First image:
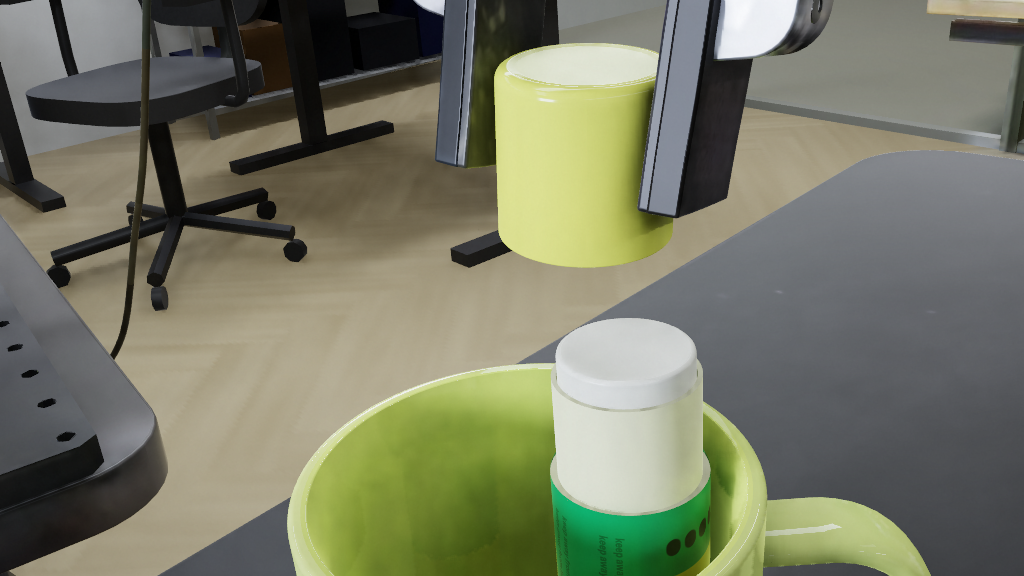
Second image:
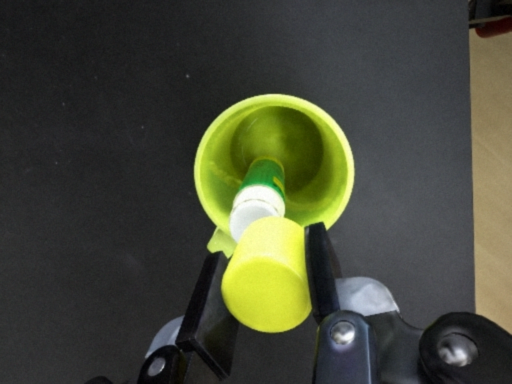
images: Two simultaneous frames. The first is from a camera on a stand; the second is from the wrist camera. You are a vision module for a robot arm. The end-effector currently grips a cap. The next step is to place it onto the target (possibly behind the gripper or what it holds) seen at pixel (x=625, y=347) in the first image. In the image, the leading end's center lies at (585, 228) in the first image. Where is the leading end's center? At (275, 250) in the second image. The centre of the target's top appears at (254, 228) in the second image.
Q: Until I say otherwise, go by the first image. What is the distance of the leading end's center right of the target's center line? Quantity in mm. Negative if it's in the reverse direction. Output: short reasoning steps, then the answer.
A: Leading end at (585, 228), target at (625, 347)
Gap along the axis ≈ 19.3 mm
Pushed straight on, it lands at (589, 326)
Its miss has a component of 35.1 px left
Scale that way ≈ 5.55 px/mm
Offset = 35.1 / 5.55 = 6.3 mm
Answer: -6.3
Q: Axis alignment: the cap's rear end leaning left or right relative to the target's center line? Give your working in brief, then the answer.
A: Leading end at (585, 228)
20 mm back along its center line: (586, 120)
If it were straight, that would be at (580, 118)
The difference has a component of 6.0 px right
At about 5.96 px/mm, that's 6.0 / 5.96 = 1.0 mm
Its rear end leans asin(1.0 / 20) = 3° that way, so its leading end points left
Answer: Right
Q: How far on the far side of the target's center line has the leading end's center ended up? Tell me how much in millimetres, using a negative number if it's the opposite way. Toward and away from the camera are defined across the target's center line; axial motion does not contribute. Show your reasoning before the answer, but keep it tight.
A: The first image: leading end at (585, 228), target at (625, 347)
The second image: leading end at (275, 250), target at (254, 228)
Let g be the gap along the axis, d the offset away from the first image's camera, and s the offset to the right in the first image
s ≈ -6.3 mm
In the first image it looks 21.1 mm out along the axis: 0.88 g + 0.47 d + 0.01 s = 21.1
In the second image it looks 10.6 mm across the axis (right is positive): 0.9 d - 0.44 s = 10.6
Solving: g = 19.4 mm, d = 8.7 mm
Answer: 8.7
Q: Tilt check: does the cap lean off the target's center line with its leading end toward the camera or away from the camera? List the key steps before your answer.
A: Leading end at (585, 228)
20 mm back along its center line: (586, 120)
If it were straight, that would be at (580, 118)
The difference has a component of 1.9 px toward the camera
At about 1.56 px/mm, that's 1.9 / 1.56 = 1.2 mm
Its rear end leans asin(1.2 / 20) = 3° that way, so its leading end points away from the camera
Answer: Away
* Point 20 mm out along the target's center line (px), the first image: (622, 242)
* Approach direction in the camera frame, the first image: [0.07, 0.91, 0.41]
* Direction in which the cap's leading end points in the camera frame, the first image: [0.03, 0.88, 0.47]
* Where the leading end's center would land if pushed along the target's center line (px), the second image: (276, 229)
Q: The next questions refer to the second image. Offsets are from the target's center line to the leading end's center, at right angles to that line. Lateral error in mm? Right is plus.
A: 10.7 mm
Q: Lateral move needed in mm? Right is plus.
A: -10.7 mm
